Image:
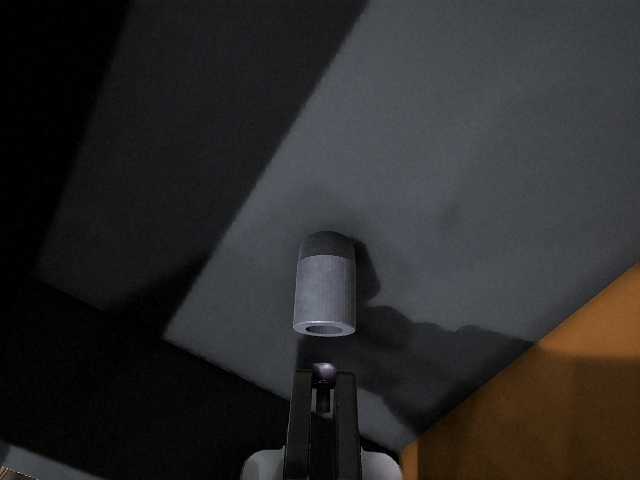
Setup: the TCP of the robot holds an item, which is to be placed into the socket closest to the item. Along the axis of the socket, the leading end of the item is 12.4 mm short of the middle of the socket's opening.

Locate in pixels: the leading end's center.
(323, 365)
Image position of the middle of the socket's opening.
(324, 330)
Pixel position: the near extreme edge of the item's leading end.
(323, 361)
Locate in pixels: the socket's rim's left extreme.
(305, 329)
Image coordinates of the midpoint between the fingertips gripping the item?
(323, 385)
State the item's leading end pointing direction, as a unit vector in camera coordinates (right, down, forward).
[0.02, -0.88, 0.48]
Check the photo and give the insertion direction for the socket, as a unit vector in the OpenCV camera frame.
[0.04, -0.90, 0.43]
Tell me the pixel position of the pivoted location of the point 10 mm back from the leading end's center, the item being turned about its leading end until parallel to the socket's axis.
(322, 393)
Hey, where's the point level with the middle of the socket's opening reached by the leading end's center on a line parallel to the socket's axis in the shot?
(324, 331)
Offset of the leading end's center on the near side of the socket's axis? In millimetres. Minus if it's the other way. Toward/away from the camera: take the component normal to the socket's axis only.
-2
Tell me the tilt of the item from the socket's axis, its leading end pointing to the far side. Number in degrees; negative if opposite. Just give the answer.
3
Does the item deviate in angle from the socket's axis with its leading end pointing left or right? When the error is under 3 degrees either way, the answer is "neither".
neither
